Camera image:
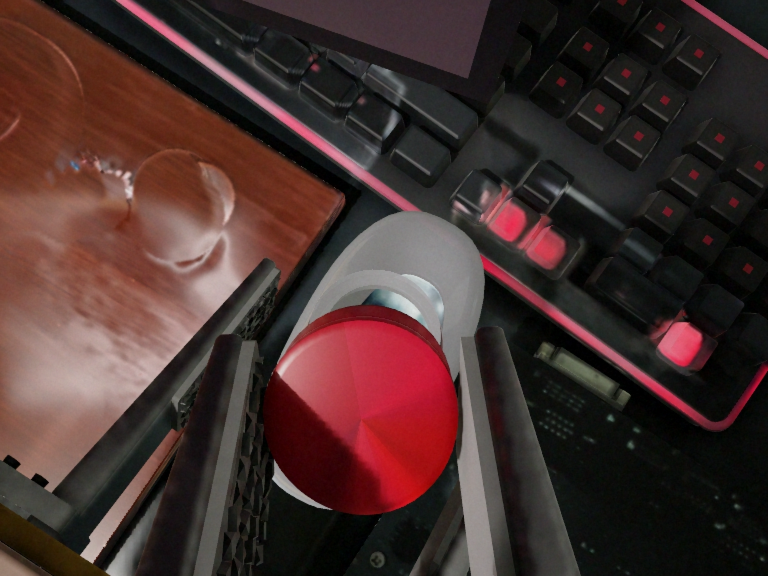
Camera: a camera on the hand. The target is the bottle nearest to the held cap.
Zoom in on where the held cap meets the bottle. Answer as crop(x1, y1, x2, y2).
crop(170, 116, 630, 576)
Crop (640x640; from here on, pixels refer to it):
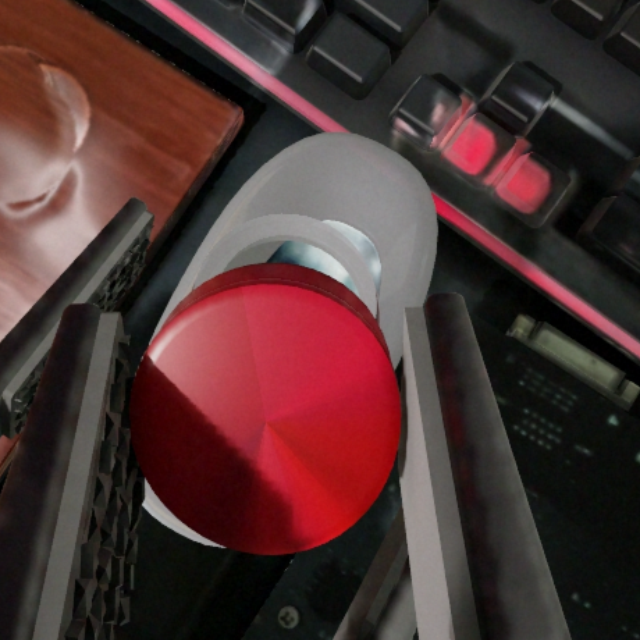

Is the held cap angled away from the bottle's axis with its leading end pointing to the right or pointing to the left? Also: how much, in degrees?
1° right

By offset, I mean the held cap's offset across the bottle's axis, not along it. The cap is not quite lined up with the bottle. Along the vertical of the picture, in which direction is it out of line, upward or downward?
Downward

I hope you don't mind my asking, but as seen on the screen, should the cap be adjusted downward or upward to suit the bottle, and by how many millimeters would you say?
Upward, 11 mm

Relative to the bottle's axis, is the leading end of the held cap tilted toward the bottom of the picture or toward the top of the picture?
up

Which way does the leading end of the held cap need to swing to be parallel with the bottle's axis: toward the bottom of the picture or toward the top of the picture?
down

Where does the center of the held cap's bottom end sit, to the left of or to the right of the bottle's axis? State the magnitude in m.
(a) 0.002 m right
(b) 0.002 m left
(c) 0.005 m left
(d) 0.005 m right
b
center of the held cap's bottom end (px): (271, 385)
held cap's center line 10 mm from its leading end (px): (269, 404)
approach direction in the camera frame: [-0.02, 0.15, 0.99]
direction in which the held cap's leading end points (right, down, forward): [0.01, -0.08, 1.00]
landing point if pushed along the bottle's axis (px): (272, 387)
